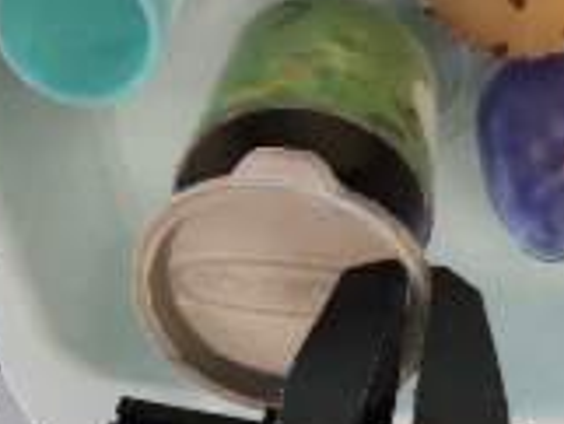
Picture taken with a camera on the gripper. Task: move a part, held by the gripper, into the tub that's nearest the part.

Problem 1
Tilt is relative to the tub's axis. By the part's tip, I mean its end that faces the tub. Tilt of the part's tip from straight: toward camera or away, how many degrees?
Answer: Away, 9°
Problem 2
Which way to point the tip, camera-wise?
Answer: Toward the camera.
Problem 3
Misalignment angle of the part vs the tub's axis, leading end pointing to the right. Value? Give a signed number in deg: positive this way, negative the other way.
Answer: 3
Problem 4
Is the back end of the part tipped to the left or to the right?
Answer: left
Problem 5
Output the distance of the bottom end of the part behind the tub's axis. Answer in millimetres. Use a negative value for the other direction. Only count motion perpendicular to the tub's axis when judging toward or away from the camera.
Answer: 0.2
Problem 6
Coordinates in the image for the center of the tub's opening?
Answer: (300, 213)
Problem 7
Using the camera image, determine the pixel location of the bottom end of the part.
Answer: (288, 281)
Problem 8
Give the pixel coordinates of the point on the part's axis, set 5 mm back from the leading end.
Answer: (283, 295)
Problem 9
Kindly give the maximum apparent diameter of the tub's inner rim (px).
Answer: 248 px
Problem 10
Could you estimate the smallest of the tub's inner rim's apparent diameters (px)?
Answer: 186 px
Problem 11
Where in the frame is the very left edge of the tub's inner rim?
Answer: (179, 184)
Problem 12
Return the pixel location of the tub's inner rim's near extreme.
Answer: (324, 111)
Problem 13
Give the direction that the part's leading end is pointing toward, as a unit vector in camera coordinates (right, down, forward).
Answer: [0.14, -0.50, 0.86]
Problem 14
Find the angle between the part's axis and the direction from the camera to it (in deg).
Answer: 38°
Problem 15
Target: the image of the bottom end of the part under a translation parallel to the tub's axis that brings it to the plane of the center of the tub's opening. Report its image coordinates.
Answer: (303, 214)
